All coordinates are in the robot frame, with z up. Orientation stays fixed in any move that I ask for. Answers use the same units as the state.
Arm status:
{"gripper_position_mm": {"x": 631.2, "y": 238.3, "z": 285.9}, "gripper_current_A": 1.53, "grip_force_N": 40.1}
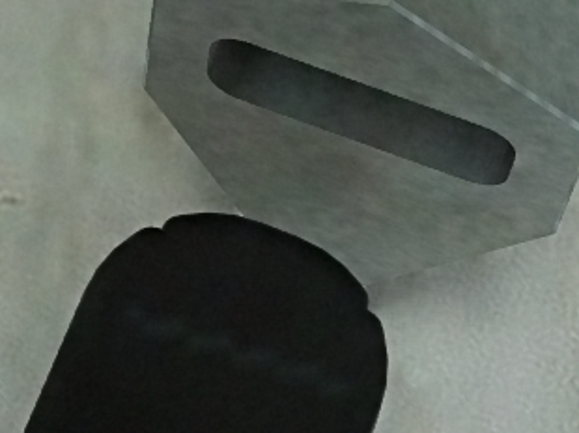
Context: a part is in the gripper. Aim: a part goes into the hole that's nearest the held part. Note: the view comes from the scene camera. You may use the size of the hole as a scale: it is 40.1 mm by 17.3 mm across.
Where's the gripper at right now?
{"x": 631.2, "y": 238.3, "z": 285.9}
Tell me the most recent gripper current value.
1.53 A
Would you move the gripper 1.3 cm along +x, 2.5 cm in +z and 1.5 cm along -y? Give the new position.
{"x": 644.2, "y": 223.3, "z": 310.9}
